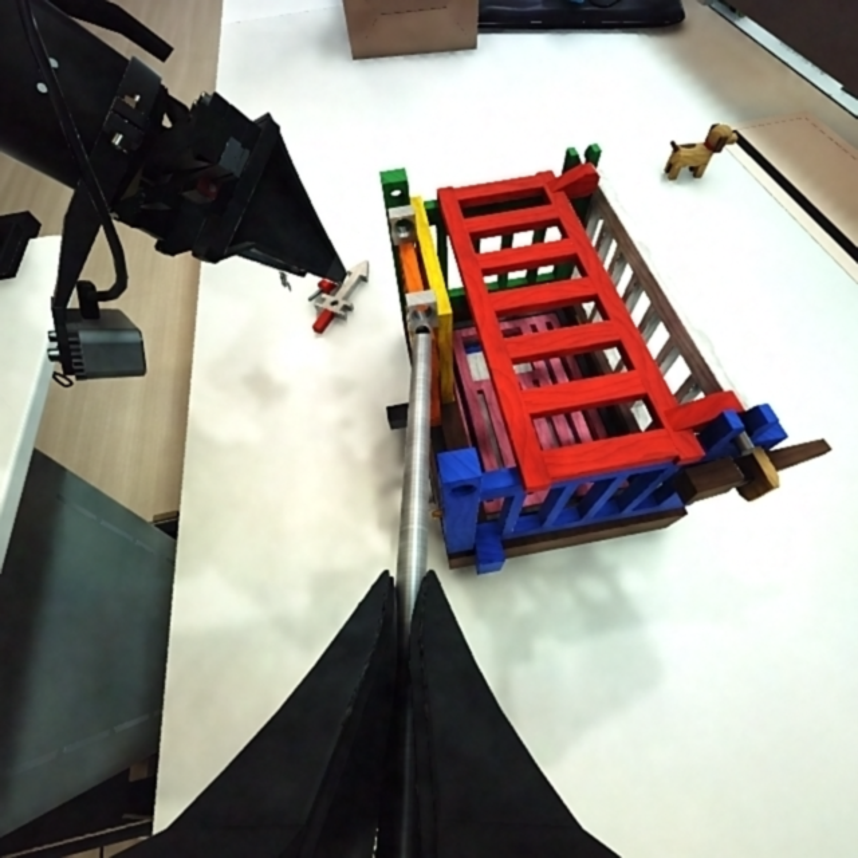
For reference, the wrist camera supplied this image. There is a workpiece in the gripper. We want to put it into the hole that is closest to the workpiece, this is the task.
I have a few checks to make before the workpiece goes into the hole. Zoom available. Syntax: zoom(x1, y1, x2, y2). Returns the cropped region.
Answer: zoom(340, 270, 480, 410)
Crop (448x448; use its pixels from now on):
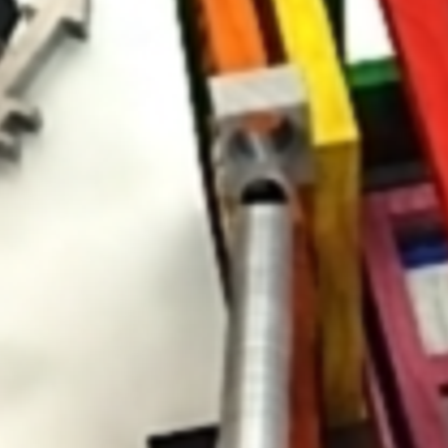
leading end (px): [266, 175]
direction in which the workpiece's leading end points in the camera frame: [0.02, -0.72, 0.69]
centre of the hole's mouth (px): [266, 143]
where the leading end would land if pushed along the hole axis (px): [255, 127]

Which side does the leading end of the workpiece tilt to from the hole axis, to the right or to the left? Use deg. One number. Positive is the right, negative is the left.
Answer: 8

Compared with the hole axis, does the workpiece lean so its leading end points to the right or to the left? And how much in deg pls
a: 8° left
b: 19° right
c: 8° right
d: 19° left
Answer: c

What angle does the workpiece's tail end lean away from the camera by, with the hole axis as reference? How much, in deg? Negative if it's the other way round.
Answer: -16

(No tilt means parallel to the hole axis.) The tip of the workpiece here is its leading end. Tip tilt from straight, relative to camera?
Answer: 16° away from the camera.

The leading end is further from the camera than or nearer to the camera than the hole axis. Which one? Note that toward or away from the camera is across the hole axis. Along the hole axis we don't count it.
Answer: nearer

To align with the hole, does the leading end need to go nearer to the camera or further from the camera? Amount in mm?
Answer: 3.7 mm further
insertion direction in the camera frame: [-0.17, -0.86, 0.48]
